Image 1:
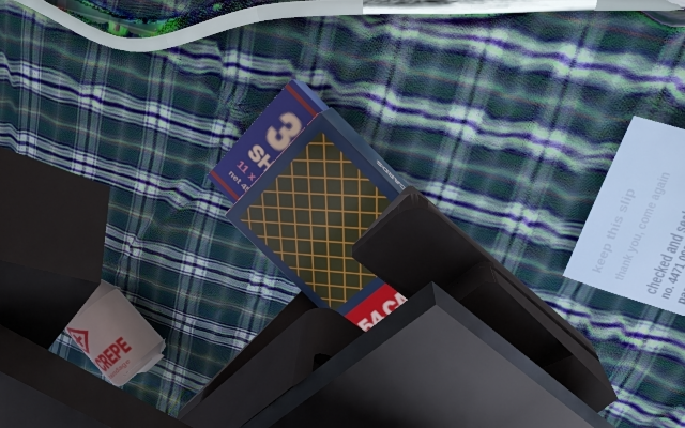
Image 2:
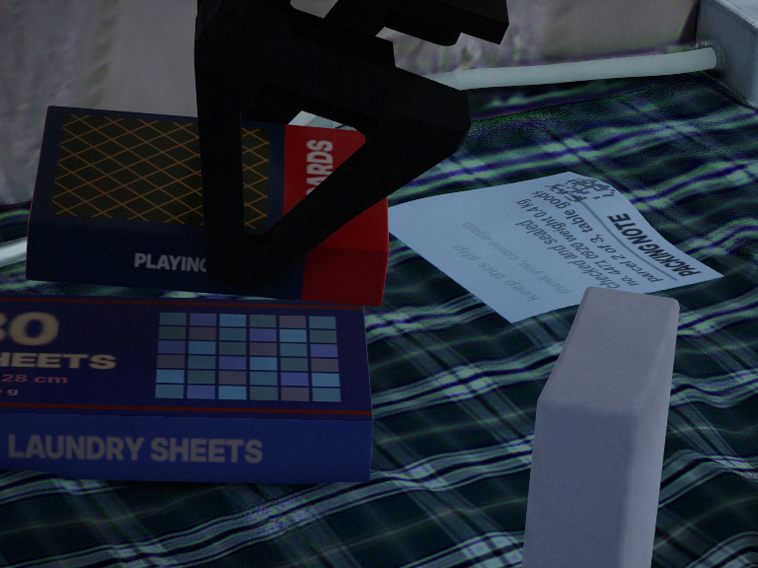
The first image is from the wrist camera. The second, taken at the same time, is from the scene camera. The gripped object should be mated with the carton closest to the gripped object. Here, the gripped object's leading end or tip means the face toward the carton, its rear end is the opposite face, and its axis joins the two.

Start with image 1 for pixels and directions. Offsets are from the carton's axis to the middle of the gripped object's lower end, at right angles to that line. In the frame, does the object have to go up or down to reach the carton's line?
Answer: It has to go up in the frame.

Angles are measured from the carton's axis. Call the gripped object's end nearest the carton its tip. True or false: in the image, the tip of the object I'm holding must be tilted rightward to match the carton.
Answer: False

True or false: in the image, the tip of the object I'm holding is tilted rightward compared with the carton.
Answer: True

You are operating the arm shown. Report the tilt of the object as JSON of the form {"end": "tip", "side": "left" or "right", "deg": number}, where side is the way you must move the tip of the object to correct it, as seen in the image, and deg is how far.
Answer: {"end": "tip", "side": "left", "deg": 2.8}

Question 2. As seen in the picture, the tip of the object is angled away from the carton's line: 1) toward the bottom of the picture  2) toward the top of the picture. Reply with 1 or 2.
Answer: 2

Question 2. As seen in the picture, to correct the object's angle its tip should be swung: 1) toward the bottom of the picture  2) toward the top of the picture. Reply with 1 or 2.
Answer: 1

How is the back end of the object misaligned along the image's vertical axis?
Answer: Tilted down

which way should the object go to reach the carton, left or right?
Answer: left
